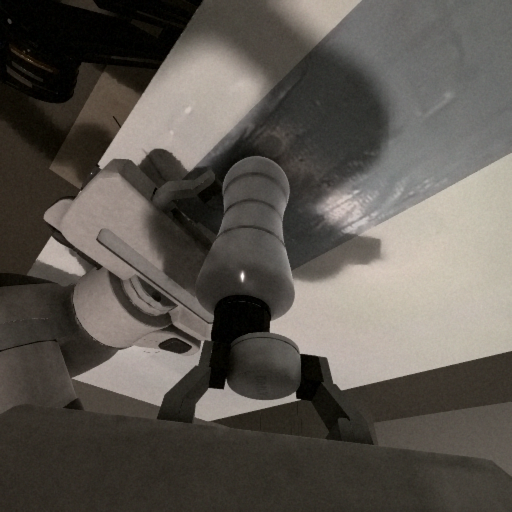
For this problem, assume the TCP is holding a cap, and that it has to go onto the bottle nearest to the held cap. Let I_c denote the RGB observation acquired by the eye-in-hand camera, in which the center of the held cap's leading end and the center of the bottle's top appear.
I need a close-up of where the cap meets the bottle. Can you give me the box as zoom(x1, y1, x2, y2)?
zoom(150, 250, 360, 460)
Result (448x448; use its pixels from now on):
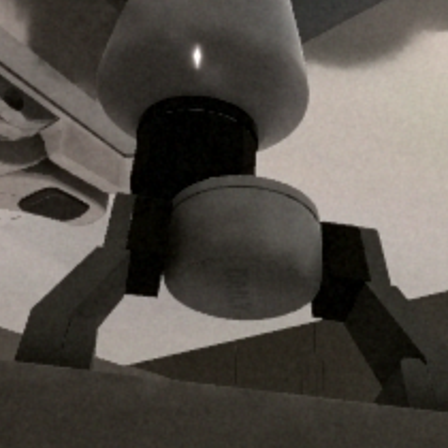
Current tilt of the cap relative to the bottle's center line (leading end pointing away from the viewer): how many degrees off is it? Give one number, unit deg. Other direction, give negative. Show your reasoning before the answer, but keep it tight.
If it were straight, the cap would be seen about 64° from end-on
It's seen about 59° from end-on
Its tail end leans 64 - 59 = 5° toward the viewer, so its leading end points away from the viewer
Answer: 5
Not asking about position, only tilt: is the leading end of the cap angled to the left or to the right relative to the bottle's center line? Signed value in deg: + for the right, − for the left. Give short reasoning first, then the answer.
Leading end at x=242, y=218
10 mm back along its center line: x=242, y=254
If it were straight, that would be at x=241, y=256
The difference has a component of 0.4 px to the right
At about 3.97 px/mm, that's 0.4 / 3.97 = 0.1 mm
Its tail end leans asin(0.1 / 10) = 1° that way, so its leading end points to the left
Answer: -1
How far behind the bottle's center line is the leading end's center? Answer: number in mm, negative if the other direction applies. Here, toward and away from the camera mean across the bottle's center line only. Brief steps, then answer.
Leading end at x=242, y=218, bottle at x=191, y=192
Gap along the axis ≈ 6.0 mm
Pushed straight on, it lands at x=243, y=197
Its miss has a component of 1.4 px away from the viewer
Scale that way ≈ 1.78 px/mm
Offset = 1.4 / 1.78 = 0.8 mm
Answer: 0.8
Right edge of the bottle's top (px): x=255, y=197
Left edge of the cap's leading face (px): x=167, y=213
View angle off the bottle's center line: 62 deg
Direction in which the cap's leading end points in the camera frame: [0.04, -0.64, 0.77]
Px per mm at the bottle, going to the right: 3.7
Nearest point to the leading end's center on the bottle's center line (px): x=189, y=213
